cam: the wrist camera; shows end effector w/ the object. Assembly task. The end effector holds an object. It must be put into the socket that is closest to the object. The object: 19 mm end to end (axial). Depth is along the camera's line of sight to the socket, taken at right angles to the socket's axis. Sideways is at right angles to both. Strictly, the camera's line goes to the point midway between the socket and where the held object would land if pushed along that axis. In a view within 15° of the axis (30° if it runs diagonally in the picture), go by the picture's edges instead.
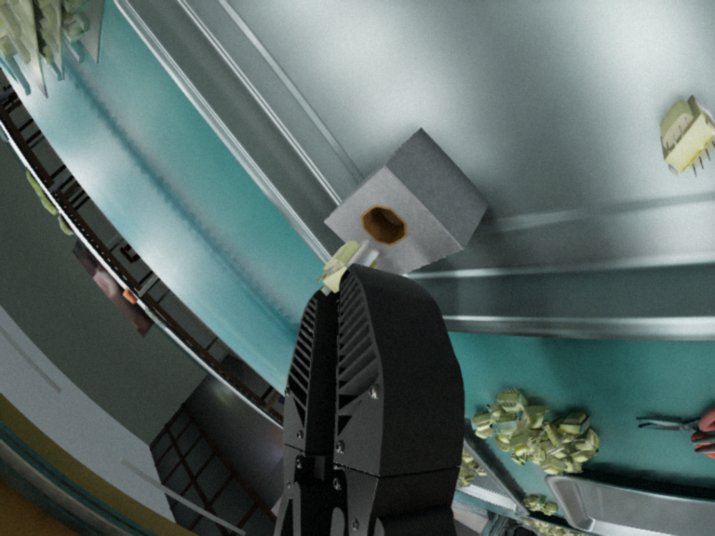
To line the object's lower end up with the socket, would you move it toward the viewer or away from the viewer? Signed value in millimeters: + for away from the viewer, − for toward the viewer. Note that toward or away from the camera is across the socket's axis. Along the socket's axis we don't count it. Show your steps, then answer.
Leading end at (361, 253), socket at (383, 226)
Gap along the axis ≈ 14.6 mm
Pushed straight in, it lands at (381, 227)
Its miss has a component of 2.4 px away from the viewer
Scale that way ≈ 1.54 px/mm
Offset = 2.4 / 1.54 = 1.6 mm
Answer: -1.6
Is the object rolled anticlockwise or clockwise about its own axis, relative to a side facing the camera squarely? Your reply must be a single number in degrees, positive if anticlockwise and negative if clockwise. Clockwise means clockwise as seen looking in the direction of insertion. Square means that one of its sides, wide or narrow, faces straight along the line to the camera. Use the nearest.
-11
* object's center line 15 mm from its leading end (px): (338, 281)
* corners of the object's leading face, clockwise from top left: (343, 255), (367, 238), (380, 251), (355, 267)
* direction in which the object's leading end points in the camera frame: [0.51, -0.66, 0.55]
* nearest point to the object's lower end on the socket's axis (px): (362, 251)
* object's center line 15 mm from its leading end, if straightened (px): (337, 283)
